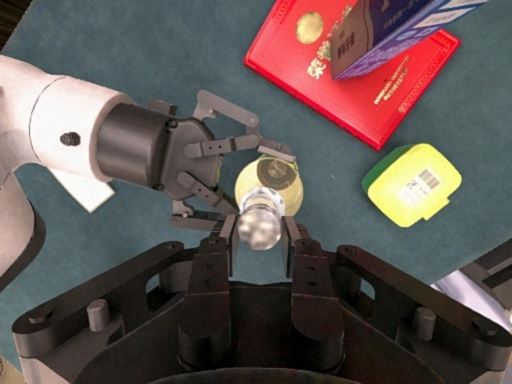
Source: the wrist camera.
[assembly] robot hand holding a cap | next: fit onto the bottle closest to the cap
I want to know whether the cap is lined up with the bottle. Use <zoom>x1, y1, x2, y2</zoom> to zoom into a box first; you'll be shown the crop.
<zoom>210, 190, 310, 290</zoom>
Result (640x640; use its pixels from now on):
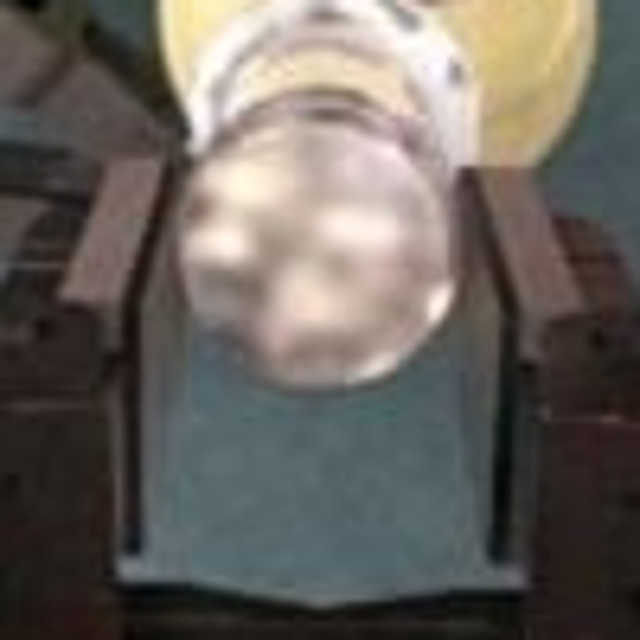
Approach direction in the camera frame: [0.13, -0.23, 0.96]

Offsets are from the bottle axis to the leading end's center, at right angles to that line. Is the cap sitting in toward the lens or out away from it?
out
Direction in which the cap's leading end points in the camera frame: [0.02, -0.11, 0.99]
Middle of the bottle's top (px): [322, 155]
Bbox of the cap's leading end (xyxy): [182, 84, 457, 353]
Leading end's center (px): [320, 220]
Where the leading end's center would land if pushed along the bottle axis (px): [323, 208]

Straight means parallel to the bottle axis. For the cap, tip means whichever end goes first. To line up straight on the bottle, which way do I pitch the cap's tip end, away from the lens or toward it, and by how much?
Toward the lens, 9°
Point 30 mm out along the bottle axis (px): [283, 268]
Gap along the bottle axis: 3 mm
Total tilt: 10°
